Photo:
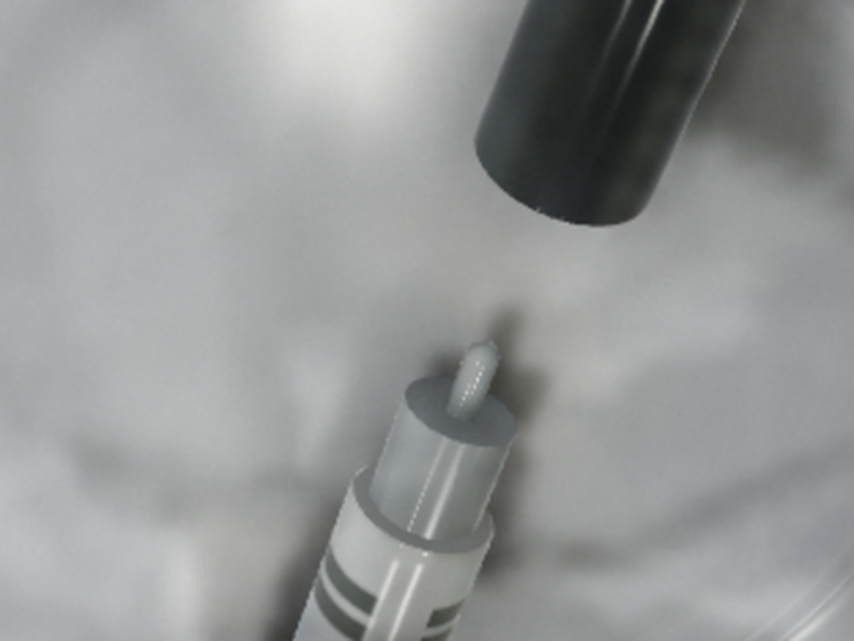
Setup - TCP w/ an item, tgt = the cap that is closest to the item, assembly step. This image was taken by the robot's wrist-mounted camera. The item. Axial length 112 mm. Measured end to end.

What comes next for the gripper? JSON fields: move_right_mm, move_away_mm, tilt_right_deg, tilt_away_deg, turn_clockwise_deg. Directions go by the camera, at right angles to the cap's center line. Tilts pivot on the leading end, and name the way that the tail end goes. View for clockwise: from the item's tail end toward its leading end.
{"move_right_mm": -0.1, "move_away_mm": -5.8, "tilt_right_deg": -2, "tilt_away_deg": 15, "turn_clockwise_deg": 0}
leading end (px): (487, 342)
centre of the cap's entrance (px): (563, 163)
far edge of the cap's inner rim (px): (582, 119)
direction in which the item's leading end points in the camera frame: [0.31, -0.86, -0.41]
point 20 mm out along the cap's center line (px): (488, 338)

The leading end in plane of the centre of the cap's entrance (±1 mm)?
no
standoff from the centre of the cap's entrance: 25.6 mm
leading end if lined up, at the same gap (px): (470, 380)
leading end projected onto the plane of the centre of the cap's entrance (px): (579, 128)
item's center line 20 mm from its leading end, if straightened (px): (429, 478)
